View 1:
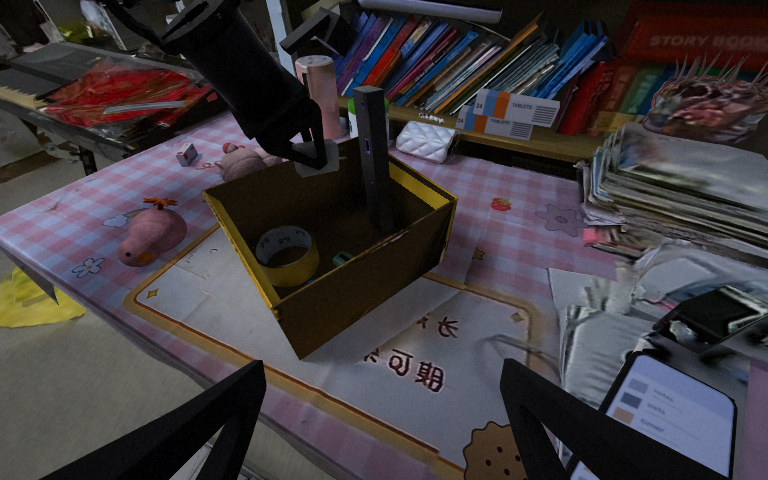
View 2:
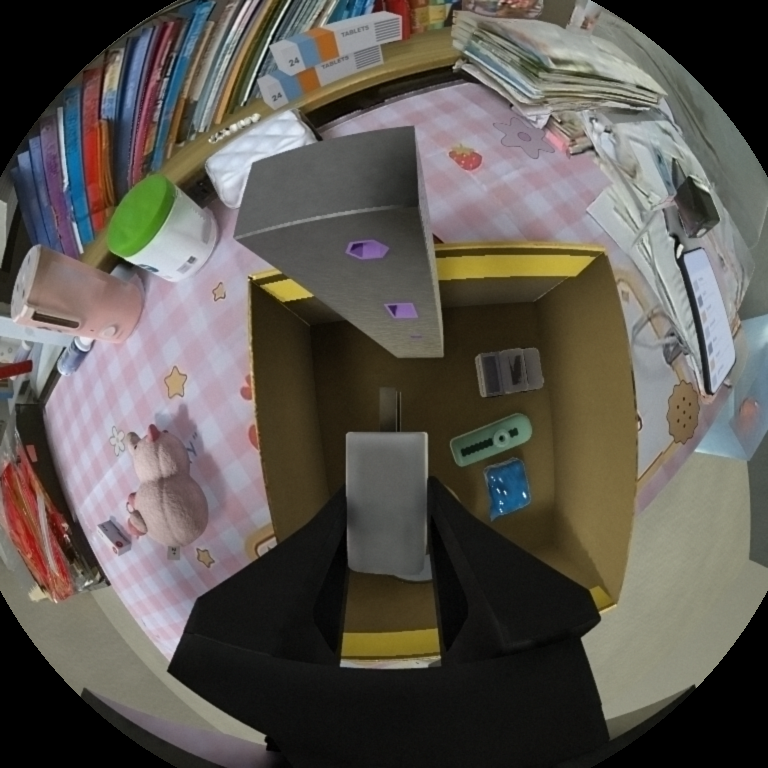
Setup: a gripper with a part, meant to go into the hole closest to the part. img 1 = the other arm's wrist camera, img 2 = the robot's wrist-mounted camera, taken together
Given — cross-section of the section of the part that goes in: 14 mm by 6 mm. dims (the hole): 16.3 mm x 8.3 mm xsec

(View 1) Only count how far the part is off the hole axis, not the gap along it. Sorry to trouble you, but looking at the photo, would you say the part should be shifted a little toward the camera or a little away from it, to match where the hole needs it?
toward

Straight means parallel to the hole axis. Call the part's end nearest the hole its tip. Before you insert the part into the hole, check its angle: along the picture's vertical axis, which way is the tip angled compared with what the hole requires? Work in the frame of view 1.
Down

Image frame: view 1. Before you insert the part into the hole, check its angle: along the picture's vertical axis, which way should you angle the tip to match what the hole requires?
Up

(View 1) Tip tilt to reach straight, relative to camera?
5° toward the camera.

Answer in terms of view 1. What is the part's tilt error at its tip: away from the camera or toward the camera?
The tip is off by 5° away from the camera.

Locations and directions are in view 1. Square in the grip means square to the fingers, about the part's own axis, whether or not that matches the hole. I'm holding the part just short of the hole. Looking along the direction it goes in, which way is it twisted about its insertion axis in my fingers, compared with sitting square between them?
Counterclockwise

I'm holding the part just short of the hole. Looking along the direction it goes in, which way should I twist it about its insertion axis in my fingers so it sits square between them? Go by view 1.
Clockwise
